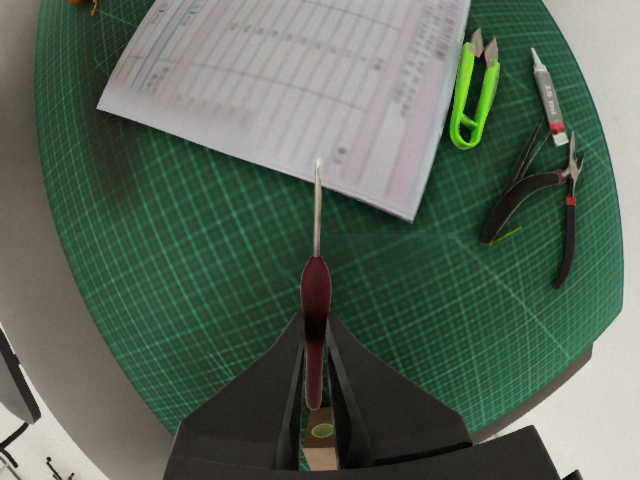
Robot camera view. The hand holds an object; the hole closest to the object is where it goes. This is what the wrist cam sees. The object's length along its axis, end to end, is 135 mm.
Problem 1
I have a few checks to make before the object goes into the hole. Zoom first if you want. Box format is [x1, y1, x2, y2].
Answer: [250, 350, 360, 460]
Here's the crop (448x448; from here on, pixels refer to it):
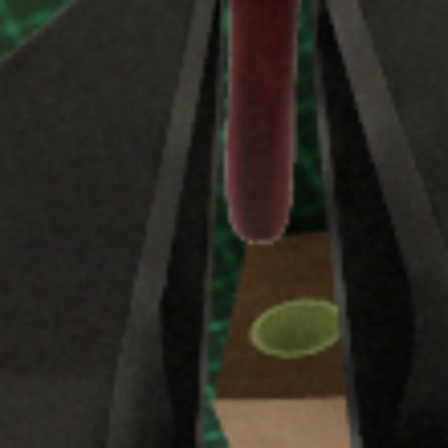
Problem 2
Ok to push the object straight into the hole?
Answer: Not yet. Tilt the object's back end 8.6° to the left and 18.2° away from the viewer, pivoting on its leading end. Move the object 1.6 mm to the right and 4.4 mm toward the viewer. Then push it straight in.
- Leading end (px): [259, 233]
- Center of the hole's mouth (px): [298, 327]
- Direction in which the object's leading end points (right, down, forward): [-0.03, 0.91, 0.41]
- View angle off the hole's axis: 43.2°
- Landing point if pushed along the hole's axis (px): [282, 311]
